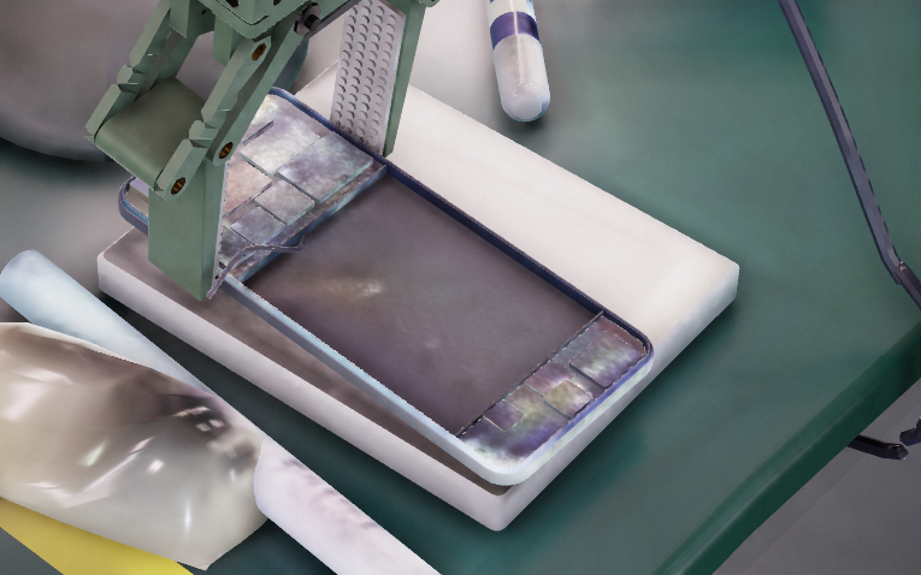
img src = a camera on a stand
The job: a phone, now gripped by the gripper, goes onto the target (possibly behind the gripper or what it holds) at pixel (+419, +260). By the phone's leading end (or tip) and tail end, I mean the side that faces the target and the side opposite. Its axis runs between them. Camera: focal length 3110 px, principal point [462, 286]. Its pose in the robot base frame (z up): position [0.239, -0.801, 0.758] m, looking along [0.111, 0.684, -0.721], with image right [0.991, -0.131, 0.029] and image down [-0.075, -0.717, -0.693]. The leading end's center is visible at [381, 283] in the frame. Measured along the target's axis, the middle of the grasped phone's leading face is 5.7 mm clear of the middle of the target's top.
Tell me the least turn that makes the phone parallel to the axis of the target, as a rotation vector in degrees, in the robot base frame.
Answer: [-2, -2, 0]
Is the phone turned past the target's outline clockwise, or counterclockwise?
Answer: clockwise
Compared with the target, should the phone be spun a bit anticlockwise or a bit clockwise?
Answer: anticlockwise
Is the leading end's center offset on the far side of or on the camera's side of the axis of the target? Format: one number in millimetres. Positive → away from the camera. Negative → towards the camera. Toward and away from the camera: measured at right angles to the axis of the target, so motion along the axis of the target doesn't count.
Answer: -16
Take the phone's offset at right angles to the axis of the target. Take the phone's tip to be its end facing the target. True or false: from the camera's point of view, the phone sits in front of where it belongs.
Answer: True
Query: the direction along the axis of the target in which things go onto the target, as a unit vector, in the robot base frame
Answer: [0.00, 0.00, -1.00]
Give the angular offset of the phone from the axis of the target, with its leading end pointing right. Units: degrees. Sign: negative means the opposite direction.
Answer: -2
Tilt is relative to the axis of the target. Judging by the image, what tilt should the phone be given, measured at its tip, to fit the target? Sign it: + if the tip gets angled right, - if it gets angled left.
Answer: 2°
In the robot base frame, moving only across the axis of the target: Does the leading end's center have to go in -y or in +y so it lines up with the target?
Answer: +y
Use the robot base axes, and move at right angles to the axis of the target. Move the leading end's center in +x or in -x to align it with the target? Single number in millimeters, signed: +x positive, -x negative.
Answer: +14
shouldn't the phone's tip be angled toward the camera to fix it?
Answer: yes
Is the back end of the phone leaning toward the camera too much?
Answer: Yes
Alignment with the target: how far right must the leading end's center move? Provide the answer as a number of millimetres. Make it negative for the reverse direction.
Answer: +12
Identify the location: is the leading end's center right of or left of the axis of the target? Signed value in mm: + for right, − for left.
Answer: -12
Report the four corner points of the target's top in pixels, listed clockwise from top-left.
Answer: [93, 256], [348, 48], [742, 263], [500, 503]
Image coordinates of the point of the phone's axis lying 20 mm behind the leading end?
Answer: [383, 240]
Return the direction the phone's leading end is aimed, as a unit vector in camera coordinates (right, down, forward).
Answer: [-0.06, 0.67, 0.74]
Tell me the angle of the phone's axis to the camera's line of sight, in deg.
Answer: 42°
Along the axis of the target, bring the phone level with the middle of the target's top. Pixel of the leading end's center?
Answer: [380, 296]
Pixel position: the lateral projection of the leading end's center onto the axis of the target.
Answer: [419, 247]
